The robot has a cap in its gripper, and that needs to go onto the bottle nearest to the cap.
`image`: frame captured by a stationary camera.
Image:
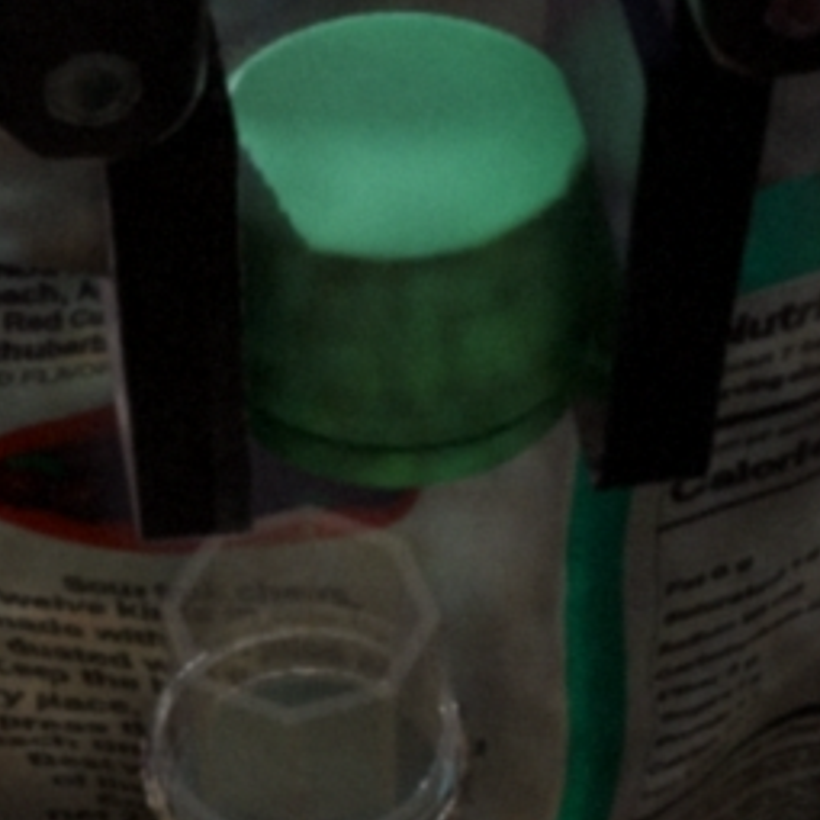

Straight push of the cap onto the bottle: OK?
No. Move the cap 7.5 mm left. Then guide it straight on.
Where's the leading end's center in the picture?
(397, 351)
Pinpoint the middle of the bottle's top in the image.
(299, 611)
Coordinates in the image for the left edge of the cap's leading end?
(209, 357)
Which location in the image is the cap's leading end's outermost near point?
(404, 489)
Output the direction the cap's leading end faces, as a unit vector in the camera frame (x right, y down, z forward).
[0.04, 0.68, 0.73]
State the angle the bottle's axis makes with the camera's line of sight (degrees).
39°
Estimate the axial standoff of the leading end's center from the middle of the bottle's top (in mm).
28.0 mm
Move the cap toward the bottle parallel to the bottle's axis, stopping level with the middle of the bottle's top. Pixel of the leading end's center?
(400, 615)
